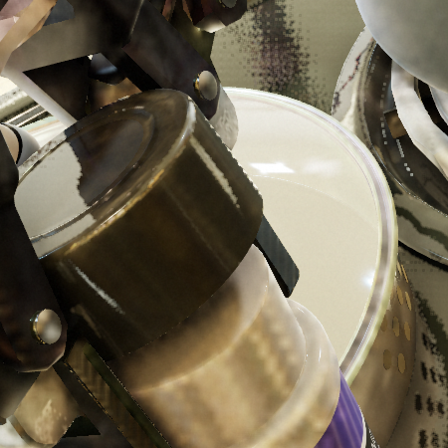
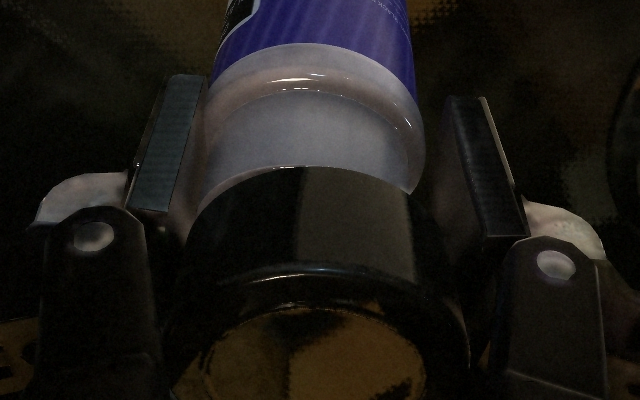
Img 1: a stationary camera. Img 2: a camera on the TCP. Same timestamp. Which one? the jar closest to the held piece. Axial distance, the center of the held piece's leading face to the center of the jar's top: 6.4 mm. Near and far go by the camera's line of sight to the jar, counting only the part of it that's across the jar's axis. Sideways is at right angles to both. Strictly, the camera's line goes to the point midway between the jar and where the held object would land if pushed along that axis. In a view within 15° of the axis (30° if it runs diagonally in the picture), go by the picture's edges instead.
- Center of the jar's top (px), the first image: (161, 307)
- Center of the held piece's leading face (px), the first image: (150, 269)
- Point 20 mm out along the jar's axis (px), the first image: (109, 217)
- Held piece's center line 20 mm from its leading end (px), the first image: (77, 179)
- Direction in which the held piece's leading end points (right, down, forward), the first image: [0.50, 0.68, 0.54]
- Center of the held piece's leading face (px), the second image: (316, 272)
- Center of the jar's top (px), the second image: (303, 241)
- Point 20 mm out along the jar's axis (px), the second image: (296, 347)
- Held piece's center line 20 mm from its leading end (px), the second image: (314, 374)
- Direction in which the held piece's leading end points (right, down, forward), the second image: [0.01, -0.62, 0.78]
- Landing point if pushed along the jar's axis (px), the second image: (318, 241)
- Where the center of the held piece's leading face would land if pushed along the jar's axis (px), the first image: (166, 296)
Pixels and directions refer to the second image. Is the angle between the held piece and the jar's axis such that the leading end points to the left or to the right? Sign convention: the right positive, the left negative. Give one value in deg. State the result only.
-1
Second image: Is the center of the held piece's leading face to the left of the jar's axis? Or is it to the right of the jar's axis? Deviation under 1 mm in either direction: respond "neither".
Right
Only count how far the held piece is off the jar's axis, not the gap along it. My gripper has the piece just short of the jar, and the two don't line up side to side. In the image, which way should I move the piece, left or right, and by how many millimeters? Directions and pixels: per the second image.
Left, 2.6 mm
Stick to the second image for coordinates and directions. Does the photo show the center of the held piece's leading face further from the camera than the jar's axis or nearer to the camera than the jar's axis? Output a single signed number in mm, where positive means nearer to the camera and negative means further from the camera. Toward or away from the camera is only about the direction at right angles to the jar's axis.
0.1
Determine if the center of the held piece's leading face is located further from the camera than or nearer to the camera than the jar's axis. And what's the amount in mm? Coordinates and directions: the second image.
Nearer, 0.1 mm
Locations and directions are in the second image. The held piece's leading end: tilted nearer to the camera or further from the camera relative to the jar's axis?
Further
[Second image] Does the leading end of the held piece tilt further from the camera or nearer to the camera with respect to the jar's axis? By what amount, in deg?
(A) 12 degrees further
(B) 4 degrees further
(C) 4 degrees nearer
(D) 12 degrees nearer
A
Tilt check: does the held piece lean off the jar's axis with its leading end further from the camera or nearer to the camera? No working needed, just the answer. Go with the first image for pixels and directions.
Nearer
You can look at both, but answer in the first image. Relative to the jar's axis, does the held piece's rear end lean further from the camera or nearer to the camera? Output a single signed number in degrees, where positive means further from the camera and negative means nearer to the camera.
9
